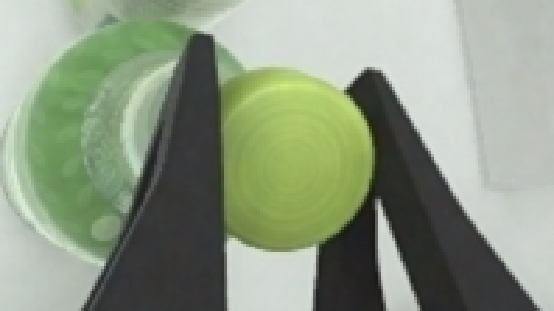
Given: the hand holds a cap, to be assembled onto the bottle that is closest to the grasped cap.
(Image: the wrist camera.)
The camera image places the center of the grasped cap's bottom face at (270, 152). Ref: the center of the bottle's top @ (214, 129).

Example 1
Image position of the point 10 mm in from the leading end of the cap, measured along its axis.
(287, 165)
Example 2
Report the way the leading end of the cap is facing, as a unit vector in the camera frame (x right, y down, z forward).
[-0.21, -0.21, 0.95]
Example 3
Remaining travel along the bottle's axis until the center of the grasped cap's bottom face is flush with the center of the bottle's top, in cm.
1.0 cm
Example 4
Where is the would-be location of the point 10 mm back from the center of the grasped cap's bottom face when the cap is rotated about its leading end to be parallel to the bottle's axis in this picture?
(296, 149)
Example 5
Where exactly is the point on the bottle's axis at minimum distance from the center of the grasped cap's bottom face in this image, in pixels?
(234, 124)
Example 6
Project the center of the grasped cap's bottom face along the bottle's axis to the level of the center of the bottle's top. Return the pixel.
(248, 155)
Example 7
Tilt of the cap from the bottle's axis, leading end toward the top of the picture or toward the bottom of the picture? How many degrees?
up, 13°
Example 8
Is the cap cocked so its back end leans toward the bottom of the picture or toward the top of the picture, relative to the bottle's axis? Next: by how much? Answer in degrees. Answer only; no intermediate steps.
down, 13°
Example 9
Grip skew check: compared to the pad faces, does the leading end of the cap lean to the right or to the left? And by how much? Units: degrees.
right, 1°
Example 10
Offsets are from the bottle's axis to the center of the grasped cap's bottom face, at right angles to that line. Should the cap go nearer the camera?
Yes
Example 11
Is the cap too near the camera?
No
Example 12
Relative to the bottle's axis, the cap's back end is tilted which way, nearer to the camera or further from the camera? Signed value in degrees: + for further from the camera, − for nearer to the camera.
-10
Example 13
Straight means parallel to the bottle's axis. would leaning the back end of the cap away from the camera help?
yes
